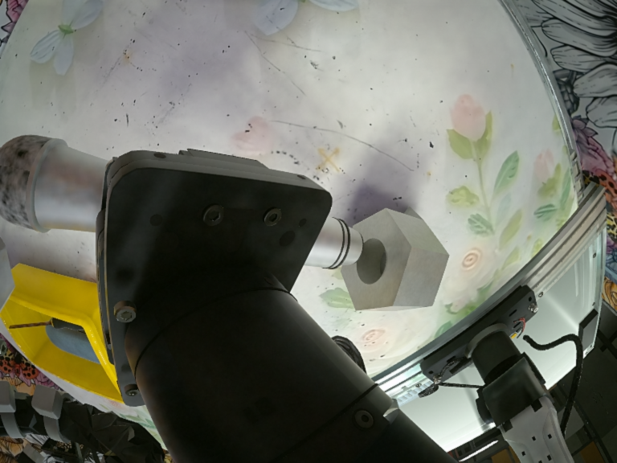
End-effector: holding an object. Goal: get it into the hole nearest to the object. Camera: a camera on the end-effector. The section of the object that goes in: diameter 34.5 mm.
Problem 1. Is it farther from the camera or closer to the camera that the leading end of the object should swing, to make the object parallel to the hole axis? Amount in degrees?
3 deg closer
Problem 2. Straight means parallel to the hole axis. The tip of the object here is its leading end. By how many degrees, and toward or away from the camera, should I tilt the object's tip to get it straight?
3 degrees, toward the camera.
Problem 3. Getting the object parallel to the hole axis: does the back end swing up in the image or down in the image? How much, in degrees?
0 deg
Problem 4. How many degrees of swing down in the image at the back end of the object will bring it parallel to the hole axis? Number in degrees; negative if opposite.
0
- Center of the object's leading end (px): (352,247)
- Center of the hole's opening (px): (370,261)
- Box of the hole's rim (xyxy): [356, 238, 386, 284]
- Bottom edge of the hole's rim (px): (366,284)
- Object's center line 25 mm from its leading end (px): (323,241)
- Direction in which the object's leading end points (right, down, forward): [0.86, 0.18, 0.48]
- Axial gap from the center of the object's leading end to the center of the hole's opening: 21 mm
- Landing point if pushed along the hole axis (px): (374,251)
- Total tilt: 3 deg
